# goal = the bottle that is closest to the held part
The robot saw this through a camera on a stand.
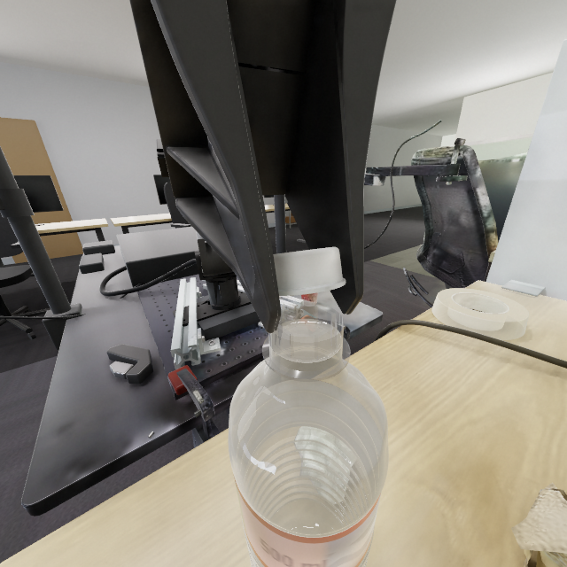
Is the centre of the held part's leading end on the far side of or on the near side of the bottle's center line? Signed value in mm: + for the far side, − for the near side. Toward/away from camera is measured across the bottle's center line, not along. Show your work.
Bottom at (302, 287), bottle at (305, 318)
Gap along the axis ≈ 8.9 mm
Pushed straight on, it lands at (303, 310)
Its miss has a component of 8.7 px to the far side
Scale that way ≈ 1.45 px/mm
Offset = 8.7 / 1.45 = 6.0 mm
Answer: 6.0
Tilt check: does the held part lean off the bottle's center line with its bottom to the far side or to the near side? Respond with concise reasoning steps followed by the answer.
Bottom at (302, 287)
10 mm back along its center line: (299, 258)
If it were straight, that would be at (302, 259)
The difference has a component of 2.2 px to the far side
At about 0.85 px/mm, that's 2.2 / 0.85 = 2.6 mm
Its tail end leans asin(2.6 / 10) = 15° that way, so its bottom points to the near side
Answer: near side
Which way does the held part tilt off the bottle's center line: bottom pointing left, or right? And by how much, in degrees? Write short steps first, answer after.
Bottom at (302, 287)
10 mm back along its center line: (299, 258)
If it were straight, that would be at (302, 259)
The difference has a component of 3.2 px left
At about 3.0 px/mm, that's 3.2 / 3.0 = 1.1 mm
Its tail end leans asin(1.1 / 10) = 6° that way, so its bottom points right
Answer: 6 degrees right
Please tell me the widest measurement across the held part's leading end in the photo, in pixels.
85
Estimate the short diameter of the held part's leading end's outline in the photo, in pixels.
13
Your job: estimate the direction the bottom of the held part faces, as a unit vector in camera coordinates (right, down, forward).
[0.12, 0.98, 0.12]
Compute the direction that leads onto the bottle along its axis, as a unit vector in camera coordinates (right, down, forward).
[0.04, 0.92, 0.38]
